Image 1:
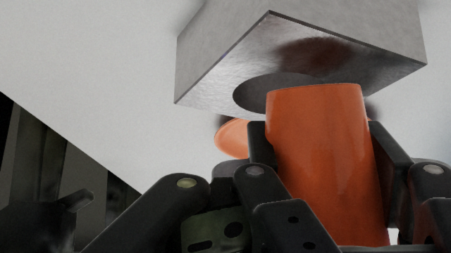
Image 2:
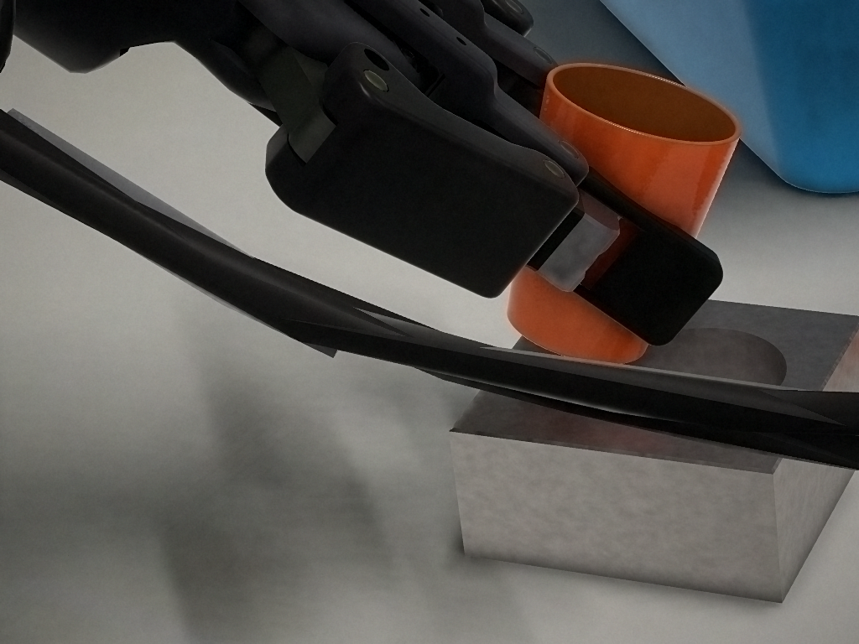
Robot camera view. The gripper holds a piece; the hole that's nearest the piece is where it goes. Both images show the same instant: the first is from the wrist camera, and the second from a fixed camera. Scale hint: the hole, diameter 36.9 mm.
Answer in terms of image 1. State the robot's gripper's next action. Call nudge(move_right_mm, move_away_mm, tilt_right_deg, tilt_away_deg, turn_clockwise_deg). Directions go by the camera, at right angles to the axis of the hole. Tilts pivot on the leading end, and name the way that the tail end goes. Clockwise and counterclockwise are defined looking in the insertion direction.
nudge(-11.3, 22.8, -1, -22, 0)
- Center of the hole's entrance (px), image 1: (280, 95)
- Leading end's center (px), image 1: (312, 88)
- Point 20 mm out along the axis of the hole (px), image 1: (282, 144)
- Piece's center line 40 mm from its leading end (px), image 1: (321, 210)
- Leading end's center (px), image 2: (575, 332)
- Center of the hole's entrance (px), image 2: (698, 372)
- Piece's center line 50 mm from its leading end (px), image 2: (640, 114)
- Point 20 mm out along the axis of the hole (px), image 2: (691, 289)
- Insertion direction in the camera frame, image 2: [0.11, 0.87, 0.49]
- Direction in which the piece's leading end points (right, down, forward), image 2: [-0.25, 0.89, 0.38]
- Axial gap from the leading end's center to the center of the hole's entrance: 9 mm
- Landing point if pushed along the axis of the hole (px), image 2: (579, 370)
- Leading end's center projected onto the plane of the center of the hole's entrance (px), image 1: (310, 64)
